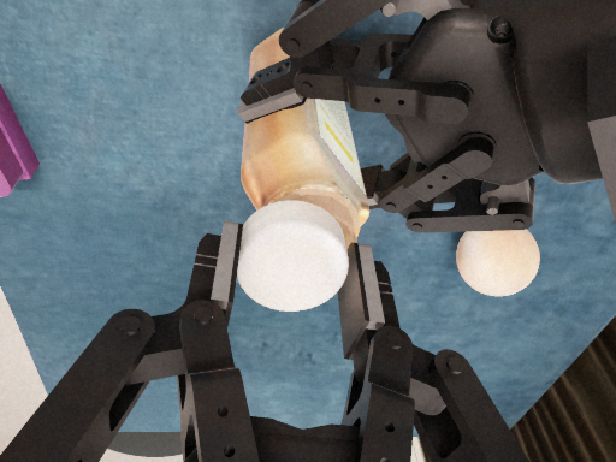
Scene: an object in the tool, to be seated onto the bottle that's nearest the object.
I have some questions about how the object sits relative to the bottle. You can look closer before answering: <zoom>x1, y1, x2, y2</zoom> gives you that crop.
<zoom>170, 100, 410, 340</zoom>
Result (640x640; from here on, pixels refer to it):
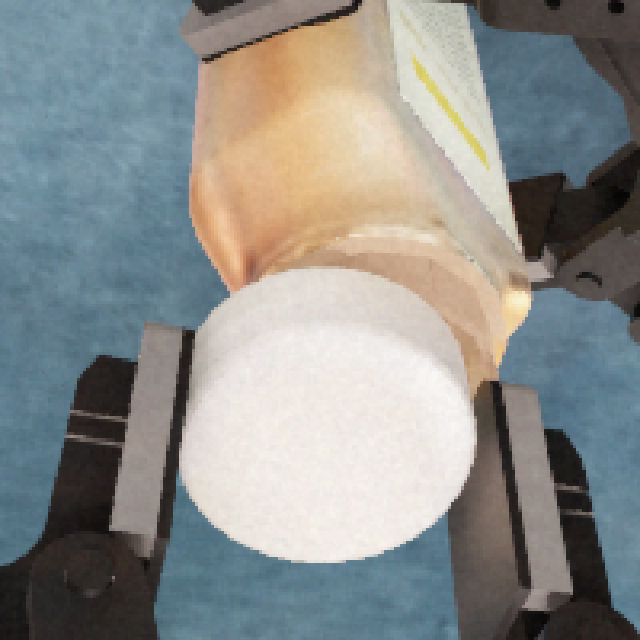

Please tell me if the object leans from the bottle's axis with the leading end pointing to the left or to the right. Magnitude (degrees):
left, 1.3 degrees

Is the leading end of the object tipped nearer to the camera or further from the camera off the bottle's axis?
further

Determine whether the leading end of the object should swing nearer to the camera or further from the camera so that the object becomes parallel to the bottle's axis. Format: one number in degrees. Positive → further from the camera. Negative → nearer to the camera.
-8.1

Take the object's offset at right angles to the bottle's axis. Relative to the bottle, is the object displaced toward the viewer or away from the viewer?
Toward the viewer

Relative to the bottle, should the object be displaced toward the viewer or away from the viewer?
Away from the viewer
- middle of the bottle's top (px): [379, 387]
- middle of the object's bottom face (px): [323, 387]
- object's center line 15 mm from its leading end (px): [327, 453]
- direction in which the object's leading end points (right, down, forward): [-0.07, -0.56, 0.82]
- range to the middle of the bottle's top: 18.9 cm
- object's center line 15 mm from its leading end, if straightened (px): [326, 465]
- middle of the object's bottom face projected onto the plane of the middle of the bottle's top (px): [322, 364]
